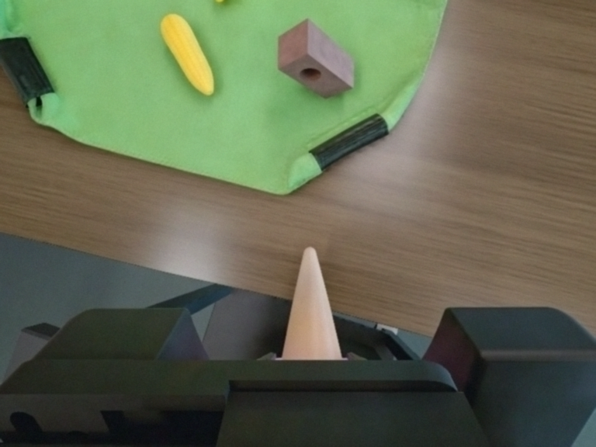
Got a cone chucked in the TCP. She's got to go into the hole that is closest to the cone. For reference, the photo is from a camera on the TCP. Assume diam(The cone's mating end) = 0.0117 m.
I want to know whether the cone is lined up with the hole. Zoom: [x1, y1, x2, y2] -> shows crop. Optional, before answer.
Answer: [130, 20, 470, 360]
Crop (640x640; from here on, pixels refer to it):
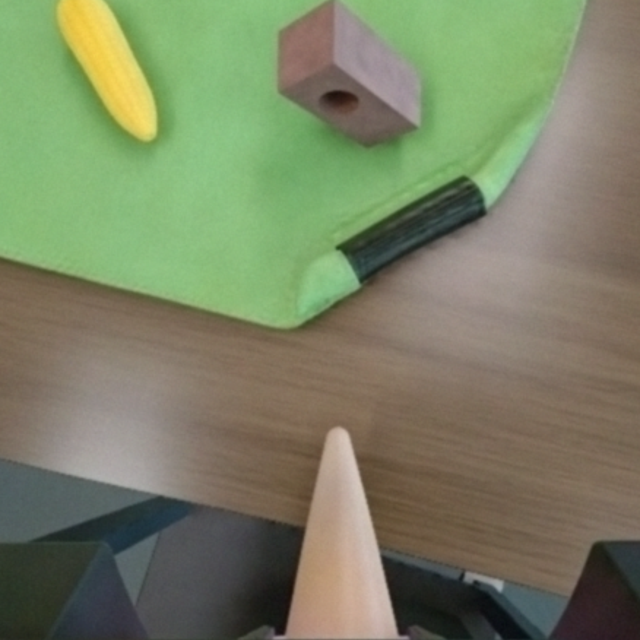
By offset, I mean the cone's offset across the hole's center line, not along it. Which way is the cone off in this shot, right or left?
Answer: It's off to the right.
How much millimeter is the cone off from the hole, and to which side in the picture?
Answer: 0.7 mm to the right
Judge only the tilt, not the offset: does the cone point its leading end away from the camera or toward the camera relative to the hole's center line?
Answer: Away
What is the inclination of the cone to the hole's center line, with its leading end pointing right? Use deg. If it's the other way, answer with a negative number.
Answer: -1
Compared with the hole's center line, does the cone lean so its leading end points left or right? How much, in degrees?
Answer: 1 degree left
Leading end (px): (337, 427)
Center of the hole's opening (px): (338, 103)
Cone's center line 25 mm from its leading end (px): (338, 519)
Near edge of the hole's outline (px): (338, 90)
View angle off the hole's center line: 59 degrees
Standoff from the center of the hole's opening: 0.0951 m
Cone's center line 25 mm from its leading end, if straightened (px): (336, 518)
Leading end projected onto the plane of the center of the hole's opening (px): (340, 101)
